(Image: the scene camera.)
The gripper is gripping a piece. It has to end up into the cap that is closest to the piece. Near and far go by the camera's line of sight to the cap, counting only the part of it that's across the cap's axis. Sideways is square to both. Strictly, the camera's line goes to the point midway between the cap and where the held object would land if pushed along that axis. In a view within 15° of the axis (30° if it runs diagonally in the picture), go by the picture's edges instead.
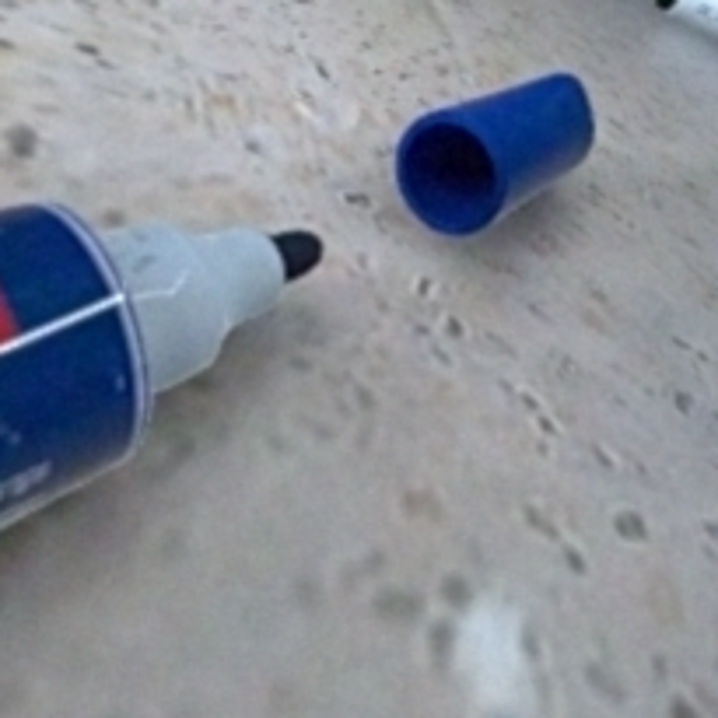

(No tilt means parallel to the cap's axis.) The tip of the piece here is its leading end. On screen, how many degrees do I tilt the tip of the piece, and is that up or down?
5°, up
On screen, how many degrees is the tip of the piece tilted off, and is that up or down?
5°, down
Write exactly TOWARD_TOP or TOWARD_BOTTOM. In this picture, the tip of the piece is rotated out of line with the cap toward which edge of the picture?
TOWARD_BOTTOM
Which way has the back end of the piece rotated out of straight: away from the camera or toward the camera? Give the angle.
Away from the camera, 3°
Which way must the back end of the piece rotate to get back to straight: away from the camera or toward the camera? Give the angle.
Toward the camera, 3°
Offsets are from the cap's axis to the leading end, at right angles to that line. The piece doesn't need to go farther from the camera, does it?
No, it doesn't.
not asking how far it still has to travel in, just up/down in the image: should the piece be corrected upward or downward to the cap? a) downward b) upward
b
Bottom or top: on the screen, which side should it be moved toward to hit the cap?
top
